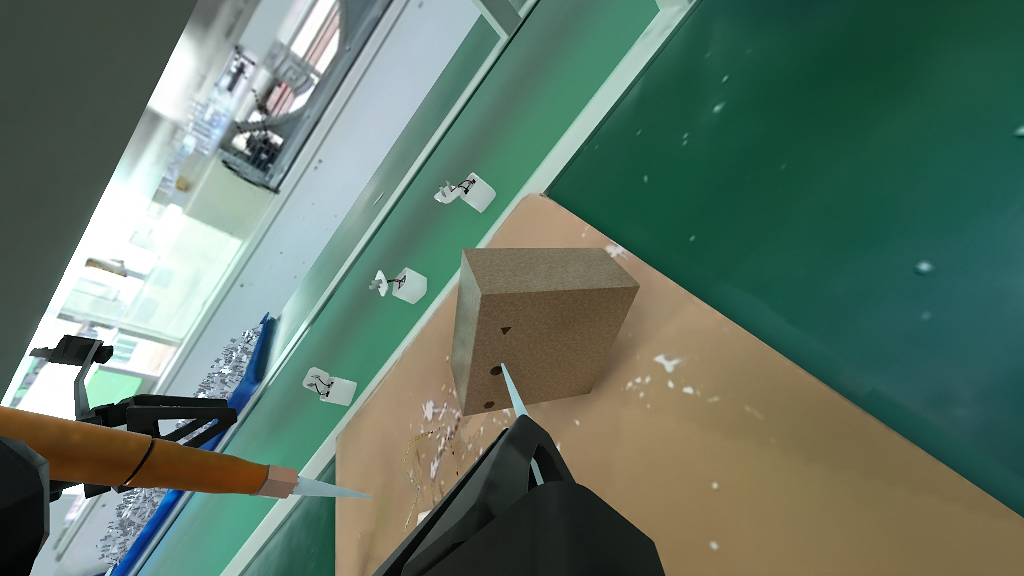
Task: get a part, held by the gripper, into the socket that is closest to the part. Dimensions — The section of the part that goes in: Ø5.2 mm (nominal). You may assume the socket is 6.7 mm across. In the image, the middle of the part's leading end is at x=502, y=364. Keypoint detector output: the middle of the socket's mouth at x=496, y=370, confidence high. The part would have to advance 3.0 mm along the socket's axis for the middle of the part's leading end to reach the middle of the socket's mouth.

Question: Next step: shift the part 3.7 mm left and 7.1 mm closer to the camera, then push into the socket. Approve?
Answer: No. That move goes the wrong way. Move the part 3.7 mm left and 7.1 mm farther from the camera. Then slide it straight in.
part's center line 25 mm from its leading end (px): x=519, y=409
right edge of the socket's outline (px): x=502, y=368
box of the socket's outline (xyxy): [489, 366, 503, 375]
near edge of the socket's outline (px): x=494, y=366
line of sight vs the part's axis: 52.2 degrees
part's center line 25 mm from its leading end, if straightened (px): x=519, y=408
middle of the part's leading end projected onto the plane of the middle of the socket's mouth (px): x=500, y=359
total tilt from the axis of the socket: 0.2 degrees
